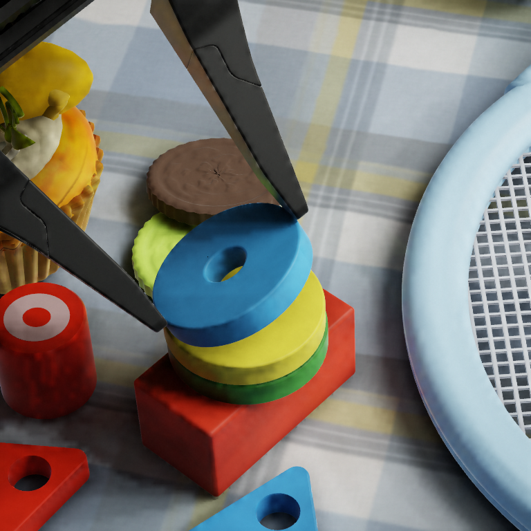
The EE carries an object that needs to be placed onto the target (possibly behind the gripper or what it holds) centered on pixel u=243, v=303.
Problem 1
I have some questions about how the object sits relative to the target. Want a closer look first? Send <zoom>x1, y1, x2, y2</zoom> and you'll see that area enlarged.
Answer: <zoom>60, 110, 370, 420</zoom>
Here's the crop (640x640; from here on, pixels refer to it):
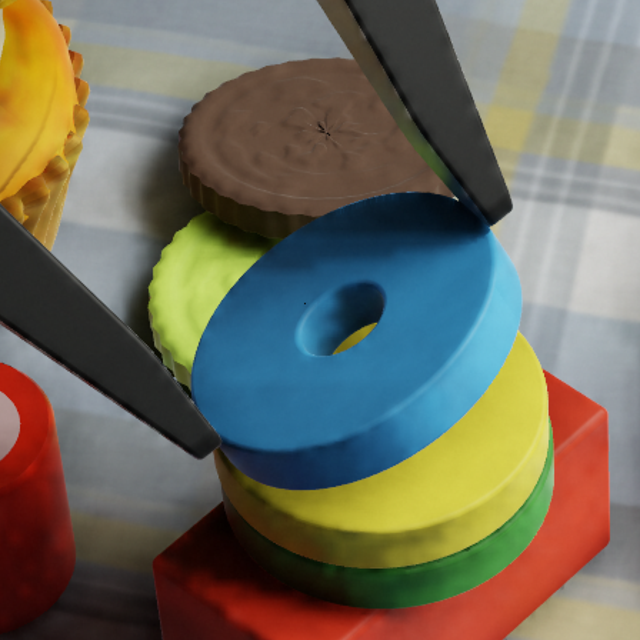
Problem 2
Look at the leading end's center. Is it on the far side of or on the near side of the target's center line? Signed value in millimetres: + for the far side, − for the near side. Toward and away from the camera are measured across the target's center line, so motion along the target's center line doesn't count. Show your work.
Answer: Leading end at (369,358), target at (378,400)
Gap along the axis ≈ 10.5 mm
Pushed straight on, it lands at (373,413)
Its miss has a component of 12.4 px to the near side
Scale that way ≈ 5.79 px/mm
Offset = 12.4 / 5.79 = 2.1 mm
Final answer: -2.1
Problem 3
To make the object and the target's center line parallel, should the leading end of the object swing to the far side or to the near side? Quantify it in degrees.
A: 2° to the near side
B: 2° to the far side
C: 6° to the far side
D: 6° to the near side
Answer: C
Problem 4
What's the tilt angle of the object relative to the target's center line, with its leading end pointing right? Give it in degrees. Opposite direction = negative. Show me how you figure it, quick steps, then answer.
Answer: Leading end at (369,358)
10 mm back along its center line: (332,307)
If it were straight, that would be at (365,305)
The difference has a component of 33.0 px left
At about 7.95 px/mm, that's 33.0 / 7.95 = 4.2 mm
Its rear end leans asin(4.2 / 10) = 25° that way, so its leading end points right
Final answer: +25
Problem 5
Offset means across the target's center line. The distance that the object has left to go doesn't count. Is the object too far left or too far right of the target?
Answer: left
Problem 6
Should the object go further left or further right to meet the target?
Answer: right
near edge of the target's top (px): (388,531)
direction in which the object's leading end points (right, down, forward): [0.46, 0.65, 0.60]
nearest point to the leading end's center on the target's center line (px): (374,345)
